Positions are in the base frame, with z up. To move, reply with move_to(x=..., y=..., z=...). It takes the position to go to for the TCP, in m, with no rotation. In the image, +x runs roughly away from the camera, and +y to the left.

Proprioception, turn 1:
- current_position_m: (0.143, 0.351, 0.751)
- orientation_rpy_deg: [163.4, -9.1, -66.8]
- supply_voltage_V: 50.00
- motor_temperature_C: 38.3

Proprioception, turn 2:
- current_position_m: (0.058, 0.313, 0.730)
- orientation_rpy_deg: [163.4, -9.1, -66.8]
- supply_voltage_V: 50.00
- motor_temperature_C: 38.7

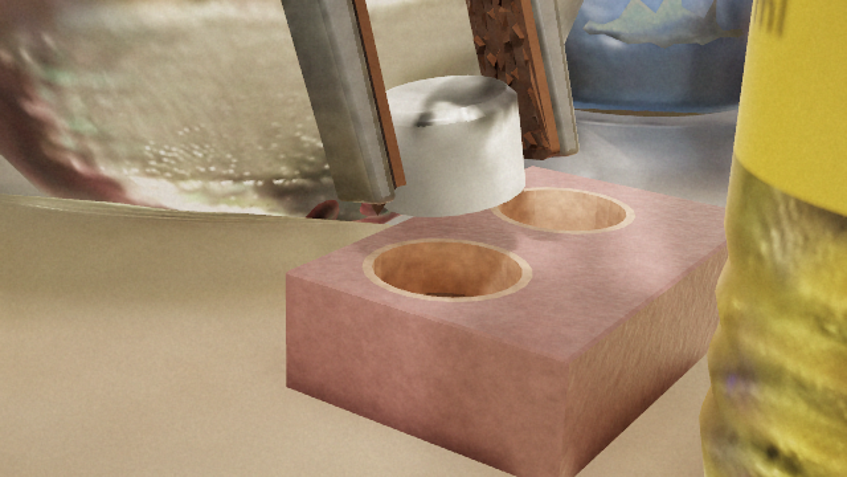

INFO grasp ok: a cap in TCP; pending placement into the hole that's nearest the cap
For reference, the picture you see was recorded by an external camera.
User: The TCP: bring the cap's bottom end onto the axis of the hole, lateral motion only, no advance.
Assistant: move_to(x=0.055, y=0.313, z=0.730)
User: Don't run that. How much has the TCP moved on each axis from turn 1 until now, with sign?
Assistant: (-0.085, -0.038, -0.021)
